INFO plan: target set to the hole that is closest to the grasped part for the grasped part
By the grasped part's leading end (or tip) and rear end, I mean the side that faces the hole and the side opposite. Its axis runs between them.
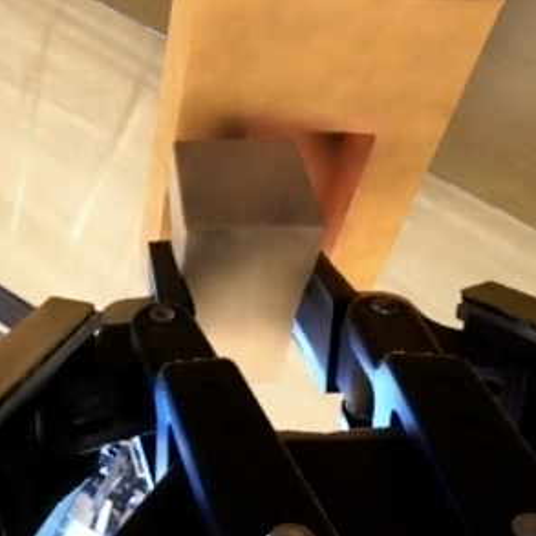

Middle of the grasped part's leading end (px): [219, 227]
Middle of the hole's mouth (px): [283, 226]
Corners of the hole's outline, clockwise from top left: [249, 126], [377, 134], [311, 306], [206, 301]
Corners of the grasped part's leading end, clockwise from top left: [171, 139], [295, 136], [257, 296], [160, 299]
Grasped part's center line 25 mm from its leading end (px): [235, 303]
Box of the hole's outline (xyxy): [206, 126, 377, 306]

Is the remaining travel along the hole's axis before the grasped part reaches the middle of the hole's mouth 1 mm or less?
No
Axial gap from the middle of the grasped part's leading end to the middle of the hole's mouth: 12 mm
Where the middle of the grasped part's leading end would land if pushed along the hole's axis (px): [213, 199]

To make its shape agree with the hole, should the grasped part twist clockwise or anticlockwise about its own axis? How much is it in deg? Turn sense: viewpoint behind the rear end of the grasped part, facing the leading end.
Clockwise, 5°

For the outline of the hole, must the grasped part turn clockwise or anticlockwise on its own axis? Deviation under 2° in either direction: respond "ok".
Clockwise

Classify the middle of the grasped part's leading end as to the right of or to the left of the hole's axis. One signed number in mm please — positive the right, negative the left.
-17

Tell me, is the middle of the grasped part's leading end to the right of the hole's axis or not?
No

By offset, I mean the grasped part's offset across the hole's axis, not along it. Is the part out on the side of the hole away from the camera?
No

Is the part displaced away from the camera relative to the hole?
No

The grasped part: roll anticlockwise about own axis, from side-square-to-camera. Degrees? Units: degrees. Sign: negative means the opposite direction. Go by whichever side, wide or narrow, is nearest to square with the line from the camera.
-14

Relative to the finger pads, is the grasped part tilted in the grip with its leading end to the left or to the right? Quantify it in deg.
0°

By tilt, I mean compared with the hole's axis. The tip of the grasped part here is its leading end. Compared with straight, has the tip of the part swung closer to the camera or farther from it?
closer

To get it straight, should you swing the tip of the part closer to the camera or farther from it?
farther
